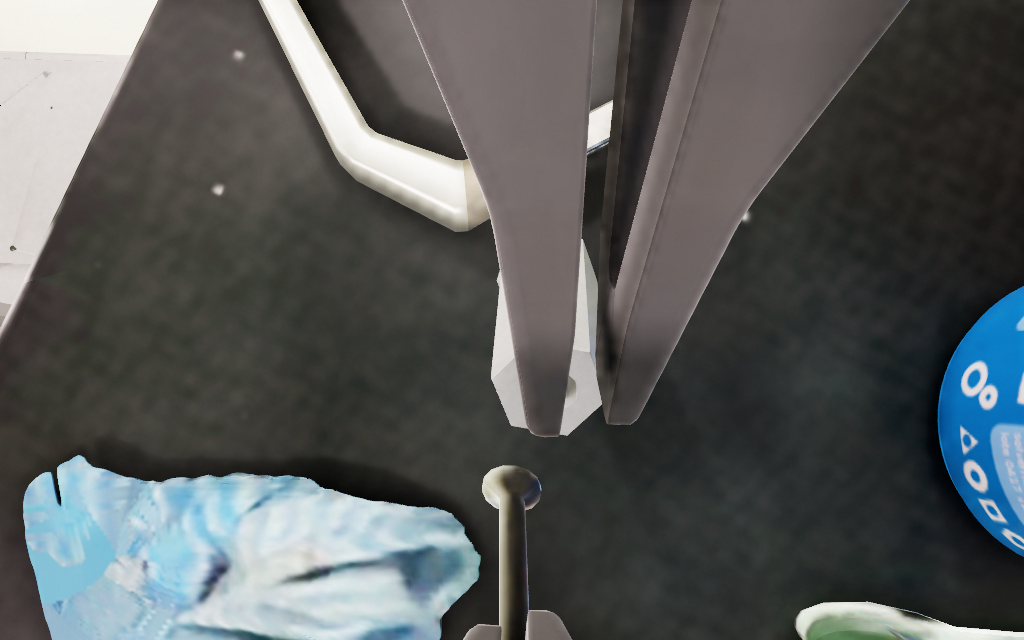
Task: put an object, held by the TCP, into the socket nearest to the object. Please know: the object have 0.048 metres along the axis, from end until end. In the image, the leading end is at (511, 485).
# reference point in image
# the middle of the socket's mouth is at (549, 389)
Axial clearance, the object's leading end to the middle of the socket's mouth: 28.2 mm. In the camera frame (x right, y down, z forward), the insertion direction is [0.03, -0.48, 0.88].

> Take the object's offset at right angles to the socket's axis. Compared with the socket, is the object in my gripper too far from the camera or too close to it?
It's too close to the camera.

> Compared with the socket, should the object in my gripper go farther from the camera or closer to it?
It should go farther from the camera.

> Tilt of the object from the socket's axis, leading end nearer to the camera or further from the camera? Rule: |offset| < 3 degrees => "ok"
ok

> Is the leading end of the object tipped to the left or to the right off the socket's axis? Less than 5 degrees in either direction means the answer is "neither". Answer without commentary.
neither
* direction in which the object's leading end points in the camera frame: [0.02, -0.47, 0.88]
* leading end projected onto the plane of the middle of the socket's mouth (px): (517, 375)
